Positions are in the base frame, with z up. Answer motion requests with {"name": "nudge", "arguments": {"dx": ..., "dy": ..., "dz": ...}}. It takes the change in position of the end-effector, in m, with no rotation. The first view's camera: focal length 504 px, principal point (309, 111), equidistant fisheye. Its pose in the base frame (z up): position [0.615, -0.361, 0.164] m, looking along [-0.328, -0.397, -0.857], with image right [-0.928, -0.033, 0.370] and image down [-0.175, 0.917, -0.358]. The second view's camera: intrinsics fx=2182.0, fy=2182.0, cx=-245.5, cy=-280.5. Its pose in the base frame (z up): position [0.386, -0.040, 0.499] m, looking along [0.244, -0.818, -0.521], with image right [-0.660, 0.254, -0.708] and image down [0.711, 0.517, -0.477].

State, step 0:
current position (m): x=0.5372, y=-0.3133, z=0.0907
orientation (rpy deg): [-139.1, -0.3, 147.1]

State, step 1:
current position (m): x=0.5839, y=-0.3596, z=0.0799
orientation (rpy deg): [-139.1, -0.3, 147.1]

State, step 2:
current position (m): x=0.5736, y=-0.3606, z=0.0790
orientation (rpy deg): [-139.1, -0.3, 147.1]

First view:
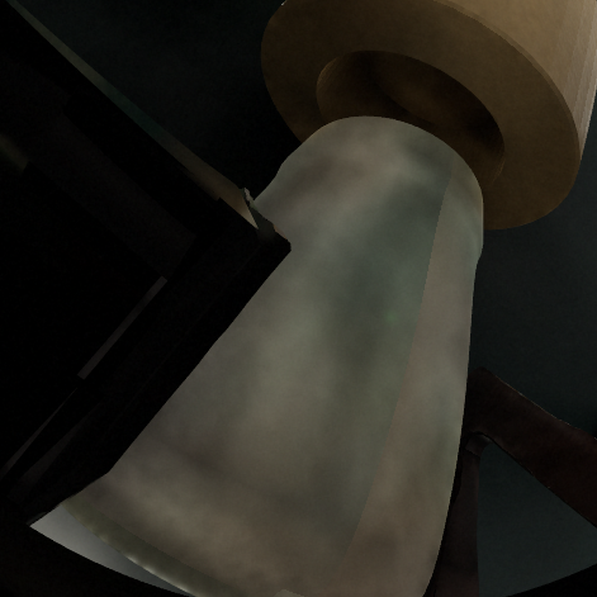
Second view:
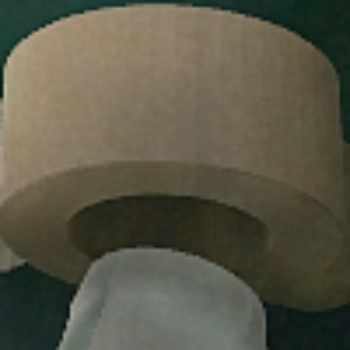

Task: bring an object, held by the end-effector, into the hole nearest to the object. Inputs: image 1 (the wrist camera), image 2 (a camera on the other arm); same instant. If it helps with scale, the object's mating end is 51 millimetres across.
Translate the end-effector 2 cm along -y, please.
{"name": "nudge", "arguments": {"dx": 0.0000, "dy": -0.0200, "dz": 0.0000}}

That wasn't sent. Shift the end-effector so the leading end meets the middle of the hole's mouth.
{"name": "nudge", "arguments": {"dx": -0.0069, "dy": -0.0180, "dz": -0.0016}}
